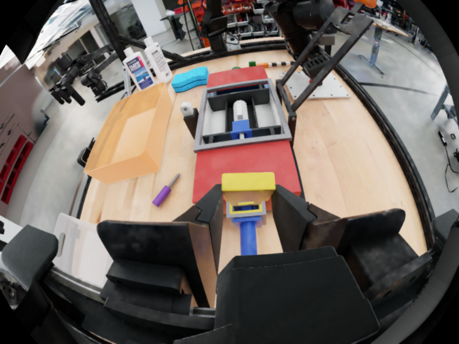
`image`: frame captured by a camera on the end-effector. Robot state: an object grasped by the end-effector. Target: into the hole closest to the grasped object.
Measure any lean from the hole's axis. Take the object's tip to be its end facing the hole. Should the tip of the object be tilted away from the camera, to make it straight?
No

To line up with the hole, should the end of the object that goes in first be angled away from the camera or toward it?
toward

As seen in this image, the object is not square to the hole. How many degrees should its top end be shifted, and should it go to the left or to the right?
5 degrees, to the left

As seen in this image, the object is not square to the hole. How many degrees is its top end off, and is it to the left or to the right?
5 degrees, to the right

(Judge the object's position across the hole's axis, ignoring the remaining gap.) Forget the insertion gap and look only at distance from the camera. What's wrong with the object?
Too close to the camera.
